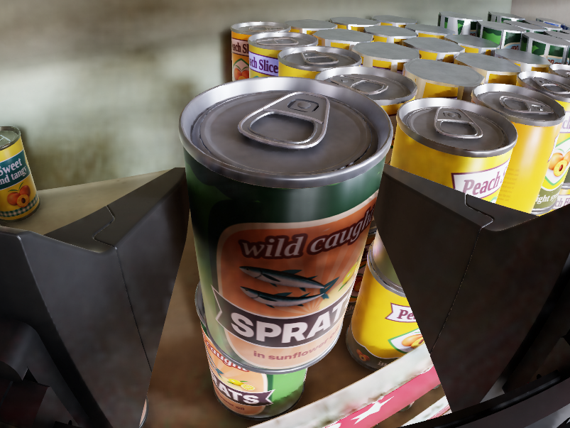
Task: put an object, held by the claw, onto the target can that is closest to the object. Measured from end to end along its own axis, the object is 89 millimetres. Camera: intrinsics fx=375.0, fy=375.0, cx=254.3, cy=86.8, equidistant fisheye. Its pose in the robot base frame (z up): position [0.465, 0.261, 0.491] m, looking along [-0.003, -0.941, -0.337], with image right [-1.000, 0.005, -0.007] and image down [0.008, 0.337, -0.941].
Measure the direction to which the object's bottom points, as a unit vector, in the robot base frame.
[0.01, -0.05, -1.00]

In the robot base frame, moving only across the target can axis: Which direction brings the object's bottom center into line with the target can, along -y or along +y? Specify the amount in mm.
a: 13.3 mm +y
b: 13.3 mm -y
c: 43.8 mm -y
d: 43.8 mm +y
b

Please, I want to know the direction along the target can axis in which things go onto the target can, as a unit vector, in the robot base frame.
[0.00, 0.00, -1.00]

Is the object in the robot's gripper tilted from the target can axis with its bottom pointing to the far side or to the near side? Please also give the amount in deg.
Far side, 3 deg

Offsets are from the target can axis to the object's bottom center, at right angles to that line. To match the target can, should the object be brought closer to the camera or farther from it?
Farther

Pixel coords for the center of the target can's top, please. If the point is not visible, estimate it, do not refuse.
[258, 293]

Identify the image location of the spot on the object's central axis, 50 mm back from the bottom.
[280, 228]

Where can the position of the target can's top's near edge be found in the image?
[256, 346]

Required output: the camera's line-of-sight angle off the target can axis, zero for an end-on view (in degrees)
39 deg

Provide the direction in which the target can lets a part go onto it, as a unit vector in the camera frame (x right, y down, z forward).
[0.01, 0.94, 0.34]

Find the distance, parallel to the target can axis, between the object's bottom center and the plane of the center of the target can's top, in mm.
1.8 mm

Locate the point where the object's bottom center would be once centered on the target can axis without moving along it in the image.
[258, 290]

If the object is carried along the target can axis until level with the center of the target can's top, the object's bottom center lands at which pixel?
[273, 318]

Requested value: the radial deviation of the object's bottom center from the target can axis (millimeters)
14.5 mm
